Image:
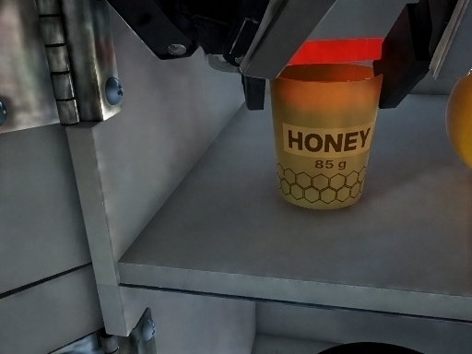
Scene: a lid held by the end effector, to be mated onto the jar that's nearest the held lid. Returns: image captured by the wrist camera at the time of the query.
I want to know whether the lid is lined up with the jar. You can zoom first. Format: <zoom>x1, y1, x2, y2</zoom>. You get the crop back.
<zoom>220, 0, 470, 250</zoom>
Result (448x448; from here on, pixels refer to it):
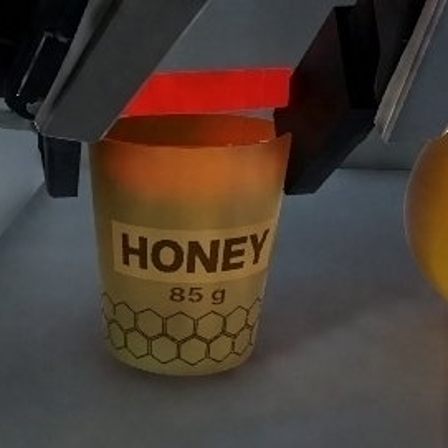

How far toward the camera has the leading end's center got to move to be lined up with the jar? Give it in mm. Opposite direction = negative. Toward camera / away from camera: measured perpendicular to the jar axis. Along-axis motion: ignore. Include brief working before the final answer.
Leading end at [172, 109], jar at [188, 127]
Gap along the axis ≈ 3.5 mm
Pushed straight on, it lands at [172, 125]
Its miss has a component of 1.9 px away from the camera
Scale that way ≈ 0.75 px/mm
Offset = 1.9 / 0.75 = 2.5 mm
So: 2.5

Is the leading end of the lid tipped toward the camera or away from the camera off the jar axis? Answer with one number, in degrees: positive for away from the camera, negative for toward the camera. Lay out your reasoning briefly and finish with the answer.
If it were straight, the lid would be seen about 82° from end-on
It's seen about 88° from end-on
Its tail end leans 88 - 82 = 6° away from the camera, so its leading end points toward the camera
So: -6

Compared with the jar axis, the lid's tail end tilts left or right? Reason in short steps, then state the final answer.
Leading end at [172, 109]
10 mm back along its center line: [173, 63]
If it were straight, that would be at [174, 63]
The difference has a component of 1.5 px left
At about 4.62 px/mm, that's 1.5 / 4.62 = 0.3 mm
Its tail end leans asin(0.3 / 10) = 2° that way, so its leading end points right
So: Left

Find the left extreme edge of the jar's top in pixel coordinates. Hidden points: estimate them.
[86, 127]

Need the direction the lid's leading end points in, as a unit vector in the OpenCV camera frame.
[0.04, 0.96, 0.29]

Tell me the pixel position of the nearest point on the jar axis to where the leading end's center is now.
[189, 111]
